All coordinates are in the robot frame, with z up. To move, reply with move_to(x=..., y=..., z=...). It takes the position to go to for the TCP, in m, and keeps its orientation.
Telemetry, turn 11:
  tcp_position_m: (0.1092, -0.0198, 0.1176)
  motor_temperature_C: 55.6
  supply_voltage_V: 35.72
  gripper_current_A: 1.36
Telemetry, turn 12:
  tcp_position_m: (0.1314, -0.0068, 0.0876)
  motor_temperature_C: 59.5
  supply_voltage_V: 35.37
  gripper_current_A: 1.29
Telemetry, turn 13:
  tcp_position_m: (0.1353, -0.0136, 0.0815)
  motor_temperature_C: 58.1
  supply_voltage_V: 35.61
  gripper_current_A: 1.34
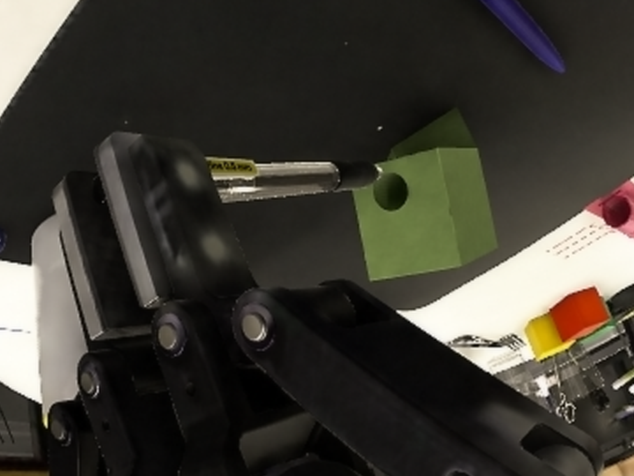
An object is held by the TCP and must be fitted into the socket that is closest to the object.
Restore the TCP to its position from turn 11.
move_to(x=0.1092, y=-0.0198, z=0.1176)
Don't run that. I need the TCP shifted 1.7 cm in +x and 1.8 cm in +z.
move_to(x=0.1523, y=-0.0136, z=0.0995)
